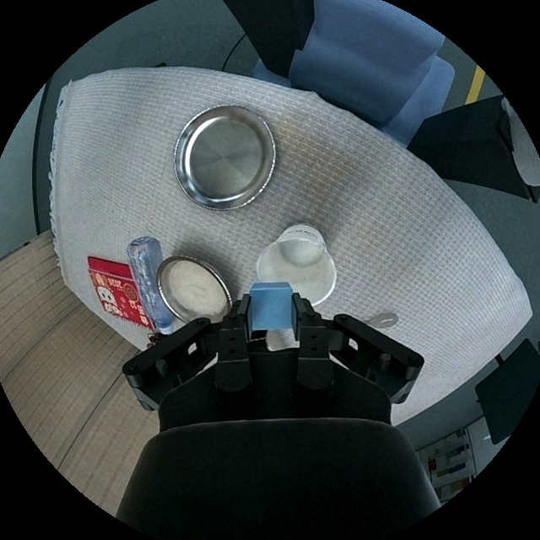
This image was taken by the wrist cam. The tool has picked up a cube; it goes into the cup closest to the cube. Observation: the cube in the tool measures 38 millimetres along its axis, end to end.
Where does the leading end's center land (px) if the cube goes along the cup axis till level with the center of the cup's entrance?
(274, 290)
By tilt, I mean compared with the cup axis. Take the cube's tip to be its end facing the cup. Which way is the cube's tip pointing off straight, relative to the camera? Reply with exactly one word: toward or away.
away
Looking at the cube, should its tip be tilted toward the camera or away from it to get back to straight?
toward
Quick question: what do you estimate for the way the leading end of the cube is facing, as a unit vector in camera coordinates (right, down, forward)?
[0.00, -0.08, 1.00]
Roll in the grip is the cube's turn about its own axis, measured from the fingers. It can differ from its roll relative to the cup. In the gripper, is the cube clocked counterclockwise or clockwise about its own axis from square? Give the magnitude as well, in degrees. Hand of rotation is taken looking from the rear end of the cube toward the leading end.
counterclockwise, 1 degree
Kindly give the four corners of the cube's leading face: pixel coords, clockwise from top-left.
(253, 282), (288, 281), (288, 314), (254, 315)
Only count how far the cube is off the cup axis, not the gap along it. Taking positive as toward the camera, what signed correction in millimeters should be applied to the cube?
+22.8 mm
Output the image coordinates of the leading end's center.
(271, 299)
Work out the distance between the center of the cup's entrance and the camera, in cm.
18.8 cm
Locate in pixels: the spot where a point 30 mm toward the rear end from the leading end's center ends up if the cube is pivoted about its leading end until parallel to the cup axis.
(264, 320)
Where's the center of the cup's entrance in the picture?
(295, 276)
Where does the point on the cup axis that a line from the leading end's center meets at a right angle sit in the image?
(294, 283)
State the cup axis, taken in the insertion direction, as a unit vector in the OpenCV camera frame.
[0.20, -0.46, 0.87]
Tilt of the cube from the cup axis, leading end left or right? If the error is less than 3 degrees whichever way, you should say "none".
left
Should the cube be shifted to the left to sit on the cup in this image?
No
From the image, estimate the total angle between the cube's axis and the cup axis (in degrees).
26 degrees
